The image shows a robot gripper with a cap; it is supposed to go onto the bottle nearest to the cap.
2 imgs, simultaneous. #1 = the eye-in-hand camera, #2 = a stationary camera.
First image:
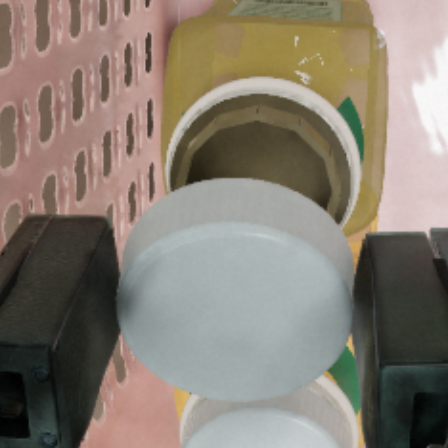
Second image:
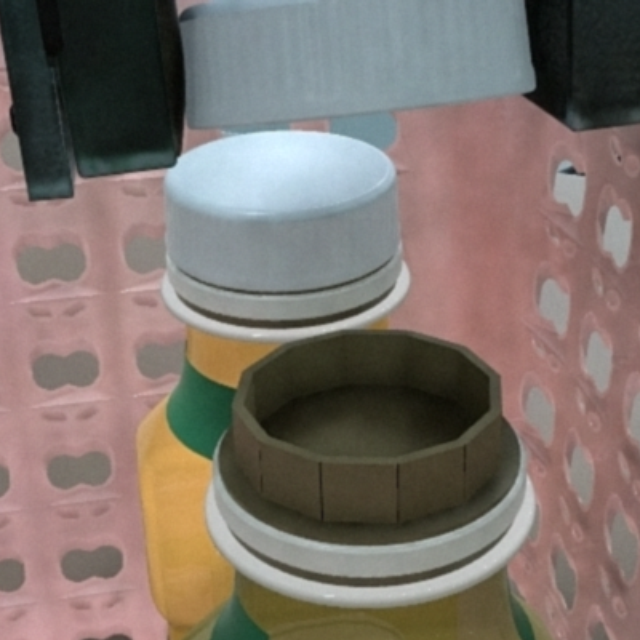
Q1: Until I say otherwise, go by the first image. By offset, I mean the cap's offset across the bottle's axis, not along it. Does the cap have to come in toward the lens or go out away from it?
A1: in
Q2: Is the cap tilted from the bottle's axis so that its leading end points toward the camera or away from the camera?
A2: Toward
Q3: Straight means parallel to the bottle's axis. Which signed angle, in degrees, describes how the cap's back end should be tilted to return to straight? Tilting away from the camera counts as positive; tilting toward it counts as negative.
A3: -17°
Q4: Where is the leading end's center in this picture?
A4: [237, 272]
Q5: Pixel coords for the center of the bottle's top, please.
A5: [256, 195]
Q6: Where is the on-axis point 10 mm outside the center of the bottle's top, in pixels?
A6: [252, 210]
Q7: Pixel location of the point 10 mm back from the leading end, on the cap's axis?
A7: [234, 311]
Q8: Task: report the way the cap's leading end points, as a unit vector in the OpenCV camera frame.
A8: [0.05, -0.42, 0.91]
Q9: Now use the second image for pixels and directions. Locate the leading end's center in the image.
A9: [361, 109]
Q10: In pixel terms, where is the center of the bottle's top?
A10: [368, 389]
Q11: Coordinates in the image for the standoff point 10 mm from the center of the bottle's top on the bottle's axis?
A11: [367, 316]
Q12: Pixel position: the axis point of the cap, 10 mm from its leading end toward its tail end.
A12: [351, 17]
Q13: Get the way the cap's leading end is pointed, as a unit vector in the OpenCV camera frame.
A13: [0.11, 0.97, 0.21]
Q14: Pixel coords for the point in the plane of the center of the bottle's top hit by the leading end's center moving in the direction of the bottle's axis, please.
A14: [365, 375]
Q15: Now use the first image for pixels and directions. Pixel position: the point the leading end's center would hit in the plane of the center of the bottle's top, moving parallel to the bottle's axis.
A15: [254, 211]
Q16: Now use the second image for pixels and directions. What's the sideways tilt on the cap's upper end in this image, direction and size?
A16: Left, 6°
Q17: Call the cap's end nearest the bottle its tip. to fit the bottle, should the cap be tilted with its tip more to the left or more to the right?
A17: left
